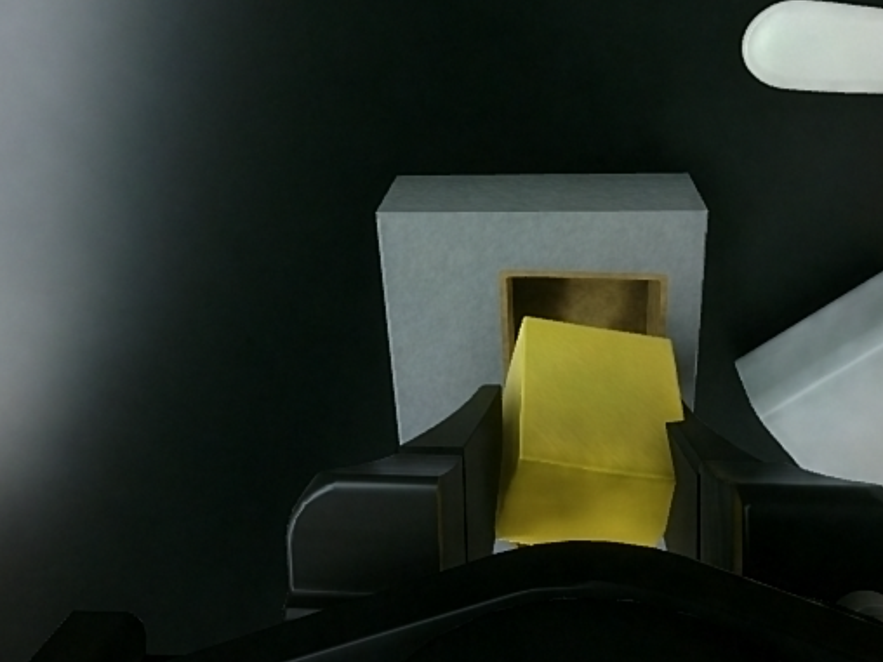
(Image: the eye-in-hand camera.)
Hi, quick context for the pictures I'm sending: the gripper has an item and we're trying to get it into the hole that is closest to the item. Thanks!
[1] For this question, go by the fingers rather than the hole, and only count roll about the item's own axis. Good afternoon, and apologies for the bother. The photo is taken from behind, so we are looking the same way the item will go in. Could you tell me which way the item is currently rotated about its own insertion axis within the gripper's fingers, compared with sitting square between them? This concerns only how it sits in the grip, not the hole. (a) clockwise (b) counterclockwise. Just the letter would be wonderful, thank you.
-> a
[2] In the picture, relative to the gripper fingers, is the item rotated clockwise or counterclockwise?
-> It's rotated clockwise.
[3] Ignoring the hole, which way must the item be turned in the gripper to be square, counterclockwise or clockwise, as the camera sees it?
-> It must be turned counterclockwise in the gripper.
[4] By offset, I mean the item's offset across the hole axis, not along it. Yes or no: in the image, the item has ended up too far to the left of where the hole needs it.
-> Yes
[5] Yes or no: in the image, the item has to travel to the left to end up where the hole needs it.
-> No
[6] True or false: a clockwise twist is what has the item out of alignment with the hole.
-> True
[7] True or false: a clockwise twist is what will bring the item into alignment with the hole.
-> False
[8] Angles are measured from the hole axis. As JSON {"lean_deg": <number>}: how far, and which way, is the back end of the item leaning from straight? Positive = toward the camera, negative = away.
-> {"lean_deg": -18}
